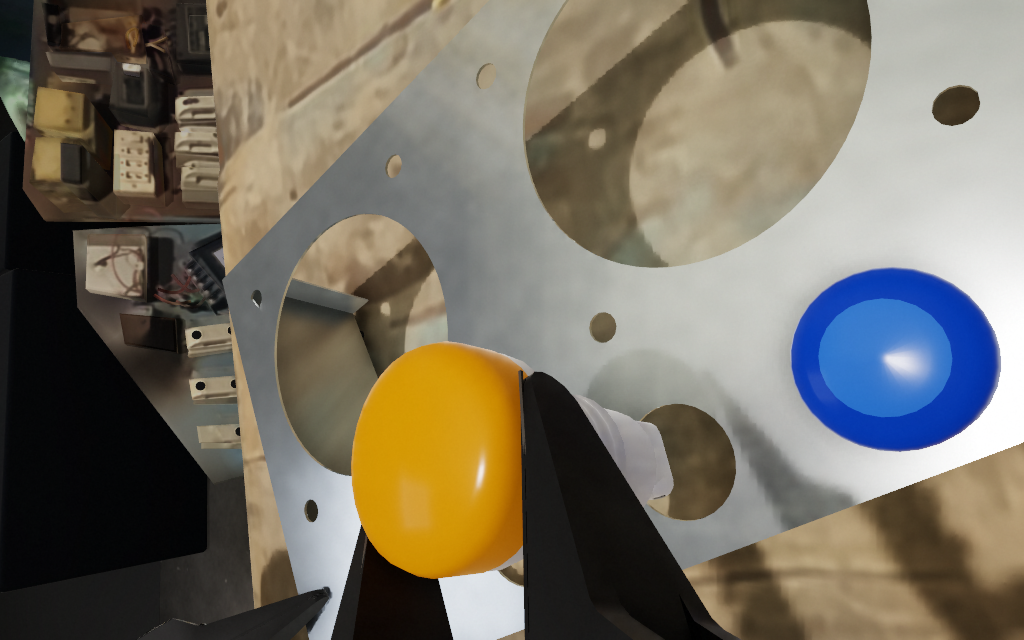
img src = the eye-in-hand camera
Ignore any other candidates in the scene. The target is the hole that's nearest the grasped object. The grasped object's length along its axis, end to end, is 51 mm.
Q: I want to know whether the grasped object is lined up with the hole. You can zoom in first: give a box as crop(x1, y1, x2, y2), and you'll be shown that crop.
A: crop(430, 170, 900, 640)
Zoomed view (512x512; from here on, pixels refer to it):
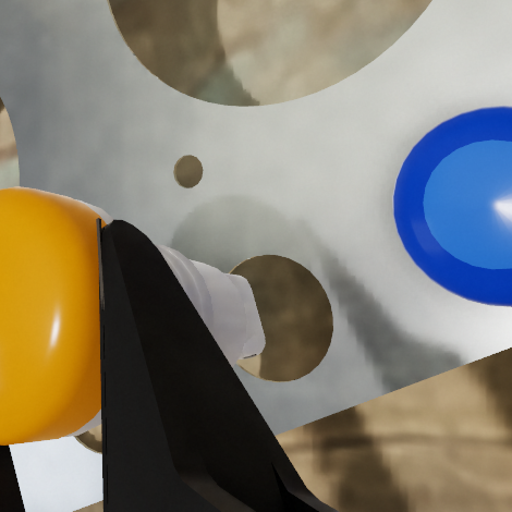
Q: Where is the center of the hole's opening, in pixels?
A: (271, 317)
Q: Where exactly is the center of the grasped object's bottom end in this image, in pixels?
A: (223, 325)
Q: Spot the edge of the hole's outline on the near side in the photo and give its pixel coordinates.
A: (331, 304)
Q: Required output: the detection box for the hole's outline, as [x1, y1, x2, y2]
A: [215, 254, 333, 382]
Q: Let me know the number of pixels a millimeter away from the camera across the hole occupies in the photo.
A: 5.4
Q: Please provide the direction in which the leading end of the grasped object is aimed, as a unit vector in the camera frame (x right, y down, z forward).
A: [0.65, 0.19, 0.74]
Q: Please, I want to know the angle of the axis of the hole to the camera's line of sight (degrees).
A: 24°
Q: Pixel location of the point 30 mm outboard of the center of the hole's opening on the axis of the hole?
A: (183, 337)
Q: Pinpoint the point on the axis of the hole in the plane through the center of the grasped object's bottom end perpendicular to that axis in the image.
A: (225, 327)
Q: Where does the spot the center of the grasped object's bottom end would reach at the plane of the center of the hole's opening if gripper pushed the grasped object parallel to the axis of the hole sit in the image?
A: (269, 315)
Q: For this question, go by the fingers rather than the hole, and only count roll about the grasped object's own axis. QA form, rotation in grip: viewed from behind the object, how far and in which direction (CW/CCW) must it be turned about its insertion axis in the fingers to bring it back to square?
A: 11° CCW
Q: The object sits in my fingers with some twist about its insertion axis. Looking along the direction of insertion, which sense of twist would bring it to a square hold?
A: Counterclockwise
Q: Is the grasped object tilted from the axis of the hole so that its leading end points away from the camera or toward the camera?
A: toward
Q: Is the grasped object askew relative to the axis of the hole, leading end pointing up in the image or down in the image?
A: down
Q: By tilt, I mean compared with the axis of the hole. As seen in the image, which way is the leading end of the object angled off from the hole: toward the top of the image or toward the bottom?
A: bottom
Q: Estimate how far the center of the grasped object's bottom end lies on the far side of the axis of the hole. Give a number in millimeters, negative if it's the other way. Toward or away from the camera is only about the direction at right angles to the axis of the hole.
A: 0.2
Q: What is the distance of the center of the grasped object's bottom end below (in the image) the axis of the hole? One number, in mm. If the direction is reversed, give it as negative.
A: -0.4
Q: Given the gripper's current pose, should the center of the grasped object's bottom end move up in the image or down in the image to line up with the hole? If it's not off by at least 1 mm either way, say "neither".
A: neither
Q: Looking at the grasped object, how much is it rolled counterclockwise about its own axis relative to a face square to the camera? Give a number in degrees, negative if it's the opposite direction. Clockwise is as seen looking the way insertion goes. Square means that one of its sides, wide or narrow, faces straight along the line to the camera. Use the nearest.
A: 19
